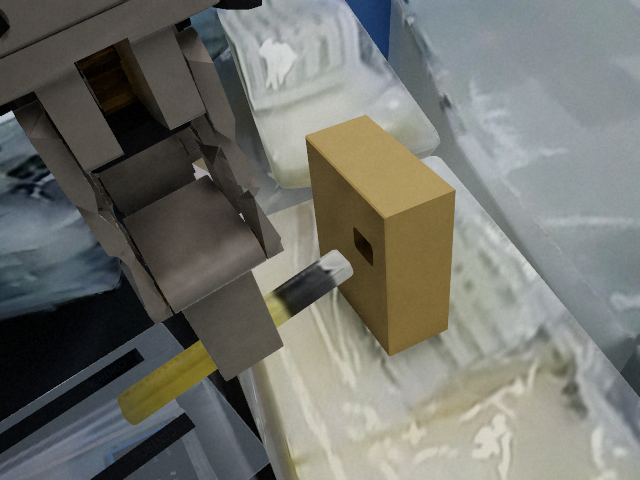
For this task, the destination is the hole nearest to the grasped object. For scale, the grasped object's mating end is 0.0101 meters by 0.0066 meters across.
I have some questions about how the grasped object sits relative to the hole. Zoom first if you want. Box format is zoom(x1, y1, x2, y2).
zoom(210, 170, 420, 380)
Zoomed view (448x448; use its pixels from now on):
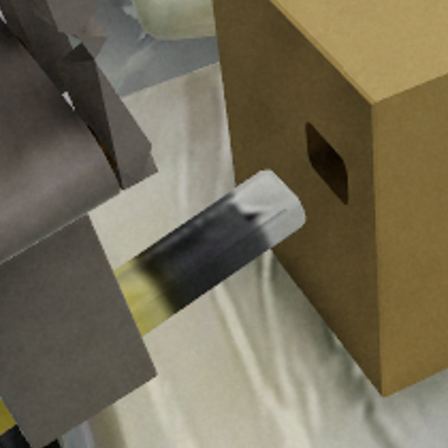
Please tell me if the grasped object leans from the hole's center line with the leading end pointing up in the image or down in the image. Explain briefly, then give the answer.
Leading end at (289, 192)
20 mm back along its center line: (181, 267)
If it were straight, that would be at (171, 242)
The difference has a component of 27.4 px down in the image
At about 6.7 px/mm, that's 27.4 / 6.7 = 4.1 mm
Its back end leans asin(4.1 / 20) = 12° that way, so its leading end points up in the image
Final answer: up
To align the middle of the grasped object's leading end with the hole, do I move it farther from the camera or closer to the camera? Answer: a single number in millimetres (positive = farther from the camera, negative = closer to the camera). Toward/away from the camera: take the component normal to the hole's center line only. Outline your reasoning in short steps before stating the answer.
Leading end at (289, 192), hole at (326, 163)
Gap along the axis ≈ 8.5 mm
Pushed straight in, it lands at (337, 172)
Its miss has a component of 6.4 px closer to the camera
Scale that way ≈ 2.19 px/mm
Offset = 6.4 / 2.19 = 2.9 mm
Final answer: 2.9
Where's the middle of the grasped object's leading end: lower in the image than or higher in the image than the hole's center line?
lower
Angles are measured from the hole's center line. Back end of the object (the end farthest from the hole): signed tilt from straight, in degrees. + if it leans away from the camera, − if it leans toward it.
7°
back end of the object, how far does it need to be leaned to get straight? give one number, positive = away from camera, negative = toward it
-7°
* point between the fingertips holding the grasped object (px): (55, 345)
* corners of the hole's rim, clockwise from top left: (304, 116), (346, 163), (349, 210), (308, 162)
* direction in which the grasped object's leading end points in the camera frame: [0.82, -0.55, 0.16]
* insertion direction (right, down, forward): [0.89, -0.36, 0.28]
